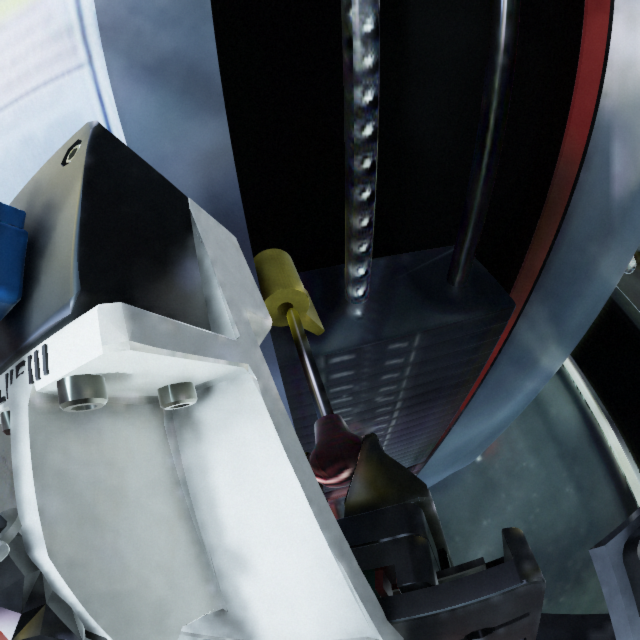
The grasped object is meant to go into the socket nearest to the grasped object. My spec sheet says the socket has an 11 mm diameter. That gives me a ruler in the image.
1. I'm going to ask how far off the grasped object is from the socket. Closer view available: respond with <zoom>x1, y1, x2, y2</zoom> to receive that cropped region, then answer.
<zoom>240, 260, 340, 360</zoom>
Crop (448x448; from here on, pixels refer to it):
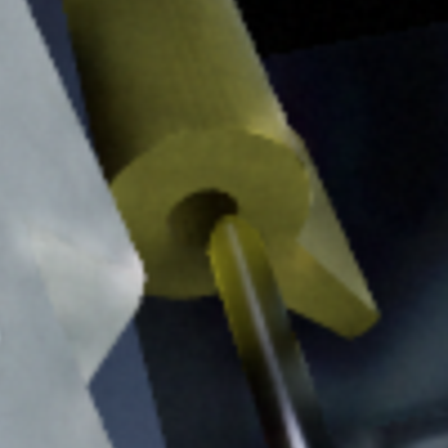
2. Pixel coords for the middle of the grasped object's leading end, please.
(228, 225)
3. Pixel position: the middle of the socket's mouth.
(203, 218)
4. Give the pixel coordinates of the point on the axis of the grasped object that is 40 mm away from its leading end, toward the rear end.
(289, 412)
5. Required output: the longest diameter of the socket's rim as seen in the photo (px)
75 px
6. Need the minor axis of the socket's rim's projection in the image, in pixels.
53 px
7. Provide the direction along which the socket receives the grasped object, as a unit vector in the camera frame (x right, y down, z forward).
[-0.30, -0.69, 0.66]
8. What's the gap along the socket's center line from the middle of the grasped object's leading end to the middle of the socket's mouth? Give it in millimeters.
3.0 mm
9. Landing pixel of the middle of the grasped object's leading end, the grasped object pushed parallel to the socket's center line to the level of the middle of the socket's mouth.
(223, 212)
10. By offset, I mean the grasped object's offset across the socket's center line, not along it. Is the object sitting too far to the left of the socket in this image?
No
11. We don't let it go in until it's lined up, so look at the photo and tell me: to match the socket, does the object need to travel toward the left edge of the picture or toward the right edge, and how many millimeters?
Toward the left edge, 3.2 mm
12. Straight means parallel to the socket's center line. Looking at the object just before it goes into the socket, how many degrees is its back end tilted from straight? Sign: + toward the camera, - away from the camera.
+6.5°
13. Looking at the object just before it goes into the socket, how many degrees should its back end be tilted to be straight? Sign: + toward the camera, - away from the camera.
-6.5°
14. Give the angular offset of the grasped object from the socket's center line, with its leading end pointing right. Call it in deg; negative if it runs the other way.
1.4
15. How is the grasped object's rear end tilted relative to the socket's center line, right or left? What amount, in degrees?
Left, 1.4 degrees
